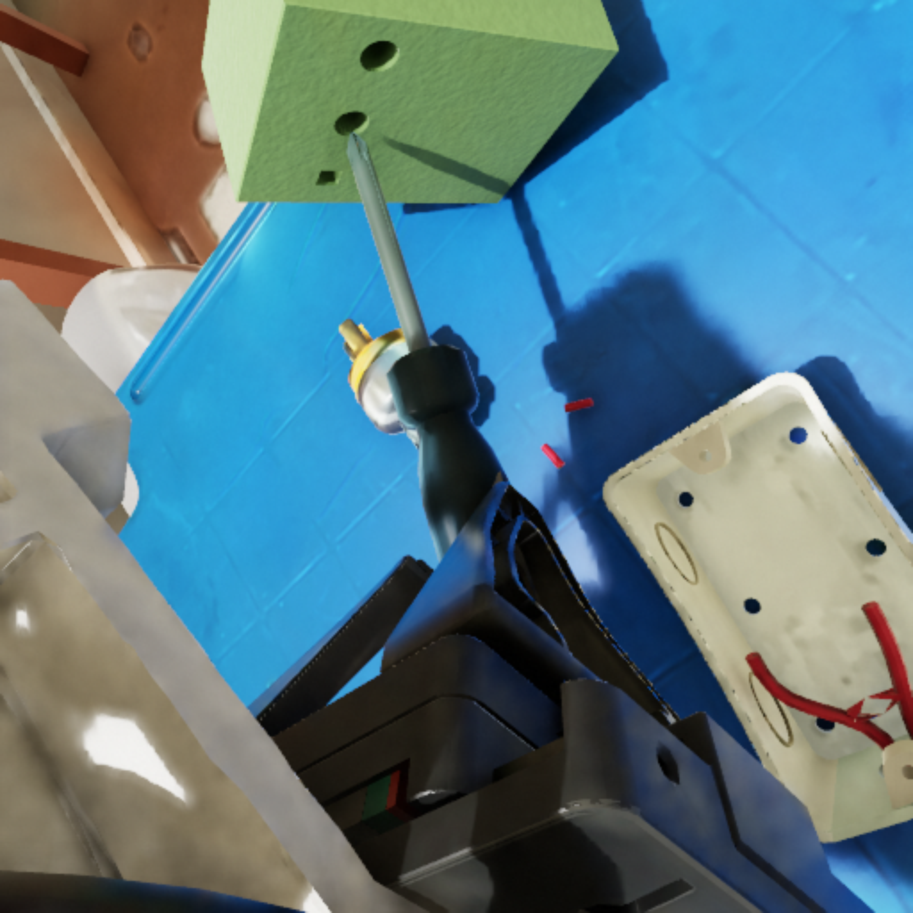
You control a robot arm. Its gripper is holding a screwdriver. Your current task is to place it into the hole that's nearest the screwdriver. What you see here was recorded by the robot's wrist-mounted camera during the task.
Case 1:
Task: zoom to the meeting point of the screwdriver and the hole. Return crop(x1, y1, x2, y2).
crop(280, 60, 460, 240)
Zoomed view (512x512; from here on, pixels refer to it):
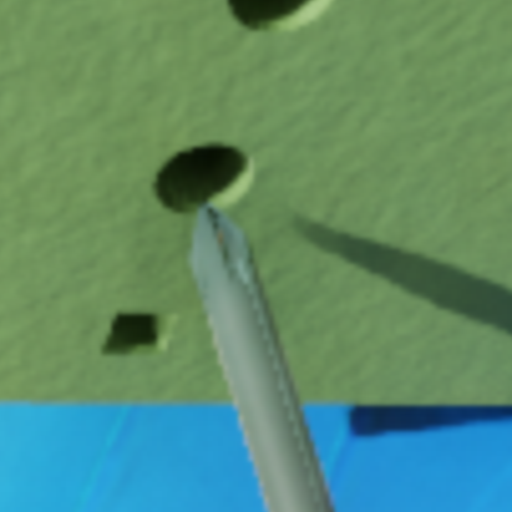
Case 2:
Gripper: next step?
It's lined up and straight, so guide it straight in.
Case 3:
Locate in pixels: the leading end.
[206, 206]
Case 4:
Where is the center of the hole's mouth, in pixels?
[203, 179]
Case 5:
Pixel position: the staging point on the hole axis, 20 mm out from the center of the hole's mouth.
[256, 359]
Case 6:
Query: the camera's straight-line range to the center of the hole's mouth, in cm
21.6 cm
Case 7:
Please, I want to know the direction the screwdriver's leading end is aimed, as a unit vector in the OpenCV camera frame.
[-0.30, -0.94, 0.18]
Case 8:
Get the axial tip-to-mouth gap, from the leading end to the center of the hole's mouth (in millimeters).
2.7 mm
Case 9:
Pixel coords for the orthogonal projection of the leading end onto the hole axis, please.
[210, 204]
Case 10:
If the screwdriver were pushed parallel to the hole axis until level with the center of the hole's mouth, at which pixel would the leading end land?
[199, 182]
